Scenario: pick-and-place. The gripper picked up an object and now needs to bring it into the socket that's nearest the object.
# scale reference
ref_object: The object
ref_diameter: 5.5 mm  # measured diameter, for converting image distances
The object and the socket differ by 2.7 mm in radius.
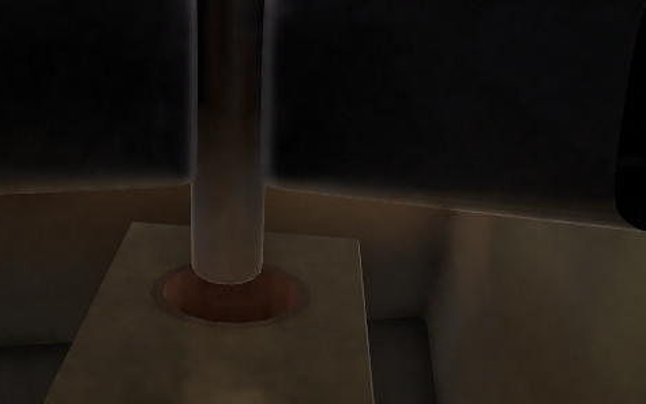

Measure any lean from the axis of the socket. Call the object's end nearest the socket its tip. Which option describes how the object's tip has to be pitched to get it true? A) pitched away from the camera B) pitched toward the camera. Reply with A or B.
B
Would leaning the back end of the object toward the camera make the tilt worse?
Yes
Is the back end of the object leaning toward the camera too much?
Yes
